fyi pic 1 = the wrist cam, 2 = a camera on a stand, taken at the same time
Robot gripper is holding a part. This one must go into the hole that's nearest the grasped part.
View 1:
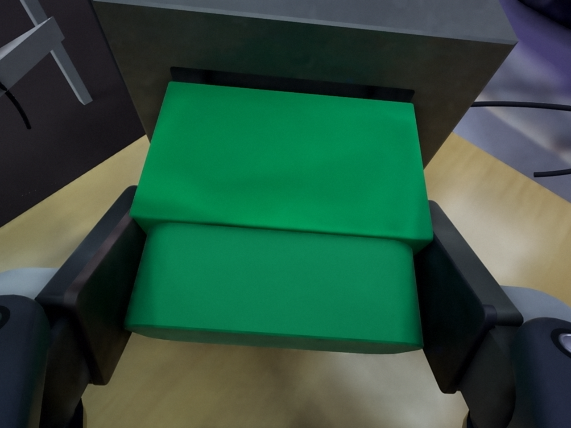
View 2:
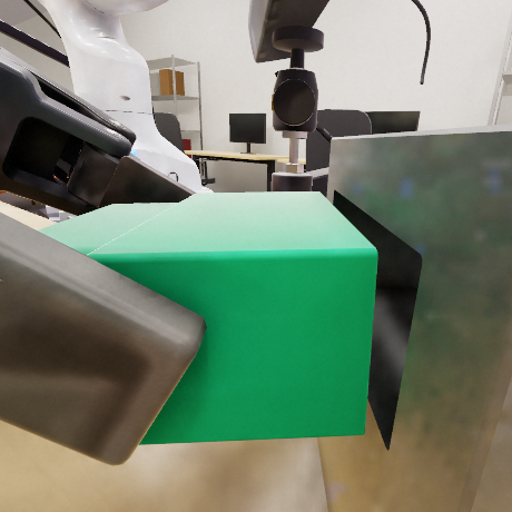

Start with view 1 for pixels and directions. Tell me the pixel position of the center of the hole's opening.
(289, 124)

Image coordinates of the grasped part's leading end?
(288, 132)

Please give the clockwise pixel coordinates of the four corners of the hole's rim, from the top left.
(168, 66), (416, 89), (376, 166), (190, 150)

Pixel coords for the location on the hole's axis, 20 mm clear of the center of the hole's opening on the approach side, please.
(286, 177)

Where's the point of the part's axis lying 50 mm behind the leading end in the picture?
(276, 304)

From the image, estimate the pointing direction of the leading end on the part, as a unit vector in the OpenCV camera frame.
[0.06, -0.89, 0.45]

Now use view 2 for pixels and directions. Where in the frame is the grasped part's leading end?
(334, 274)

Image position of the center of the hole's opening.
(352, 278)

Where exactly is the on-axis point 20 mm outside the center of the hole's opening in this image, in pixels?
(266, 277)

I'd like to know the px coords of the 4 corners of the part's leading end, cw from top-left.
(319, 190), (379, 249), (365, 438), (317, 284)

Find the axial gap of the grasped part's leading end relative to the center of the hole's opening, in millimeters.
4 mm

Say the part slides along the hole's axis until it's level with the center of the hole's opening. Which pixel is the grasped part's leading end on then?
(352, 275)

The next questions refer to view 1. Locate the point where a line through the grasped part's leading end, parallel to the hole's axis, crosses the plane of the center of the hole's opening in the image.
(288, 122)

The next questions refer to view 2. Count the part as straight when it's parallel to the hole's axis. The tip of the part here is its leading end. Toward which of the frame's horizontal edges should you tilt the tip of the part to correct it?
Toward the bottom edge

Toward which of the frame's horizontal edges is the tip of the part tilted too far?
Toward the top edge

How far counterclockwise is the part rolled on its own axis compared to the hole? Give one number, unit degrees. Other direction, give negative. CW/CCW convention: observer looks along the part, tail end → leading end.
1

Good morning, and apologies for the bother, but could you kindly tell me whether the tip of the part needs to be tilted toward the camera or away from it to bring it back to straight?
Away

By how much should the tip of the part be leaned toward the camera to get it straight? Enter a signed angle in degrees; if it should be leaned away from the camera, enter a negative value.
-2°

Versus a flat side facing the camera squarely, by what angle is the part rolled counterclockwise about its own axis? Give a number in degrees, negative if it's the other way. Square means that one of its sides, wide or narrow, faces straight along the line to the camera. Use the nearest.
-21

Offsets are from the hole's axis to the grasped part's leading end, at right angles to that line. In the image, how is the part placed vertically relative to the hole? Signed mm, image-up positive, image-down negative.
+1 mm

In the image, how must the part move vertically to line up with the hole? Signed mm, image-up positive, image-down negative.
-1 mm
